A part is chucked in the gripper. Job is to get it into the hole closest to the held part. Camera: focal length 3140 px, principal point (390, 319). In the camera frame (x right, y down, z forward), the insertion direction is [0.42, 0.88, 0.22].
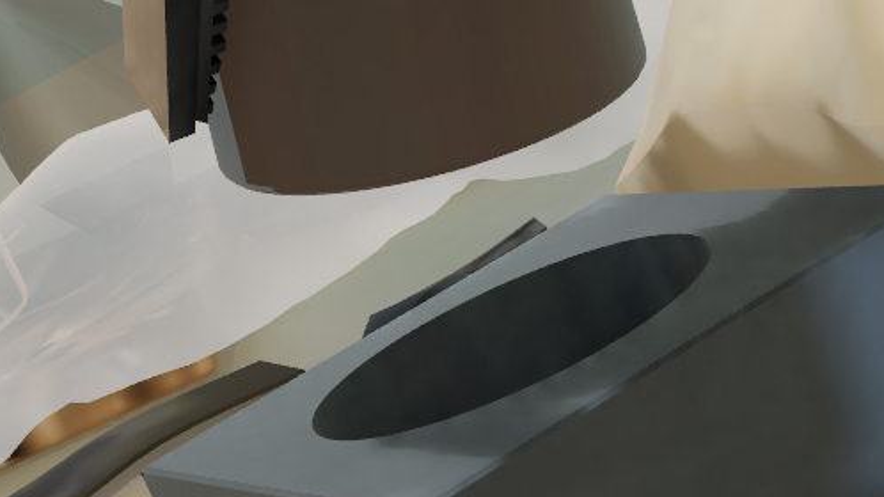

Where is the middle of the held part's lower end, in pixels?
(434, 115)
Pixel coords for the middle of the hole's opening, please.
(509, 334)
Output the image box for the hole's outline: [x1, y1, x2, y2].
[312, 233, 711, 440]
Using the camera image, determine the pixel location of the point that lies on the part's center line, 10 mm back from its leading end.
(414, 41)
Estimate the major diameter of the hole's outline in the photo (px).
437 px
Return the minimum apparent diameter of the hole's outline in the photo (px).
104 px
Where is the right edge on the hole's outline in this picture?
(708, 242)
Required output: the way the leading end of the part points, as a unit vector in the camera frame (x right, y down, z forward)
[0.26, 0.91, 0.33]
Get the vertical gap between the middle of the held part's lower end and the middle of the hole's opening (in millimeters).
32 mm
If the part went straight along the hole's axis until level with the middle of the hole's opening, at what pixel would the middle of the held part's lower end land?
(537, 337)
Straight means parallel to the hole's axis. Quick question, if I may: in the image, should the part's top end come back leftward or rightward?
It should come back 9° leftward.
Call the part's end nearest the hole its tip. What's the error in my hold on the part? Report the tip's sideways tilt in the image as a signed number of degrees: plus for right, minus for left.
-9°
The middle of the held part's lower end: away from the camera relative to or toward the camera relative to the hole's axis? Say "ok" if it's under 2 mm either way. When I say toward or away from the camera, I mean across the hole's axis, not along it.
Toward
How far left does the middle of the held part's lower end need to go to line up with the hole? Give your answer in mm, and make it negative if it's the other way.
3
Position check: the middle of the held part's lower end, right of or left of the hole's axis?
Right
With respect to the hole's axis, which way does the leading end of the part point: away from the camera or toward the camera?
Away
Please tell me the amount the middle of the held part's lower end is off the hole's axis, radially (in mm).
9 mm
